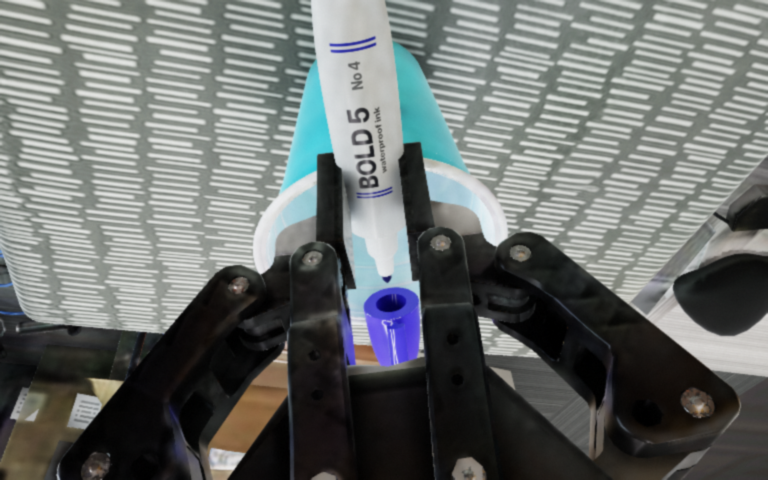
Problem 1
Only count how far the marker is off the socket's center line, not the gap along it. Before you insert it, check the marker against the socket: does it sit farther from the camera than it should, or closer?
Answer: Farther
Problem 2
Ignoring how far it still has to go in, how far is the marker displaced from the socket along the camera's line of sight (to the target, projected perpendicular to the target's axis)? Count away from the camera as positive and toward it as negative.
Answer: +3 mm
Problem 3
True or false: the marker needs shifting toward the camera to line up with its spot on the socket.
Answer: True
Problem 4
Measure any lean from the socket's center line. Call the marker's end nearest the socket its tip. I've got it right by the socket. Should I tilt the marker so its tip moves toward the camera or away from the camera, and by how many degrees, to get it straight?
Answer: Tip toward the camera, 7°
